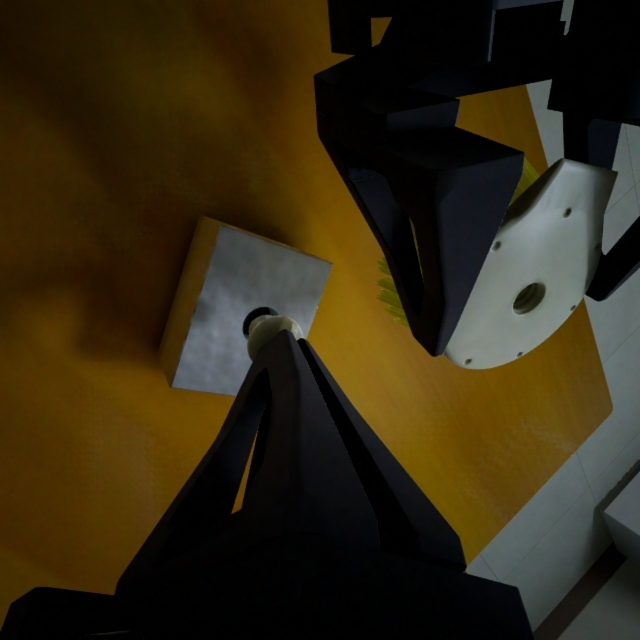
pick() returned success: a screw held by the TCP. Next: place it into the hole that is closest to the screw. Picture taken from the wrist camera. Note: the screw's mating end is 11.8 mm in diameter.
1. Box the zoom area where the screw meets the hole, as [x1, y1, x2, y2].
[190, 250, 300, 360]
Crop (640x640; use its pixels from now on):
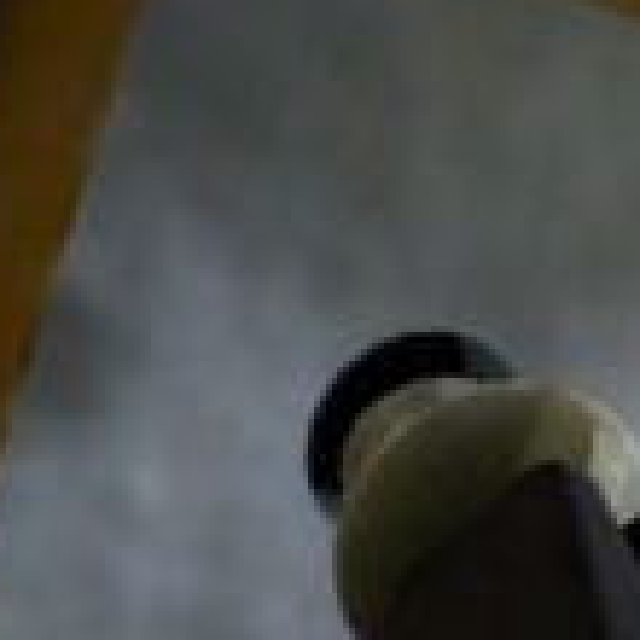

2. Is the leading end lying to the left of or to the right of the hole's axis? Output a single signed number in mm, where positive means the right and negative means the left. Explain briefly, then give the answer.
Leading end at (426, 456), hole at (420, 444)
Gap along the axis ≈ 18.8 mm
Pushed straight in, it lands at (337, 371)
Its miss has a component of 79.4 px to the left
Scale that way ≈ 13.66 px/mm
Offset = 79.4 / 13.66 = 5.8 mm
Answer: -5.8

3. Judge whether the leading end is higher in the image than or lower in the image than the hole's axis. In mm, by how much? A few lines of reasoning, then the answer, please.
Leading end at (426, 456), hole at (420, 444)
Gap along the axis ≈ 18.8 mm
Pushed straight in, it lands at (337, 371)
Its miss has a component of 85.0 px toward the top of the picture
Scale that way ≈ 13.3 px/mm
Offset = 85.0 / 13.3 = 6.4 mm
Answer: Higher, 6.4 mm
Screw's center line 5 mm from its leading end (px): (450, 484)
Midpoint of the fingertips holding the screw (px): (544, 544)
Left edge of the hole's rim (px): (305, 463)
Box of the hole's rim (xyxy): [305, 330, 531, 556]
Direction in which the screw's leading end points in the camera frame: [-0.41, -0.34, 0.85]
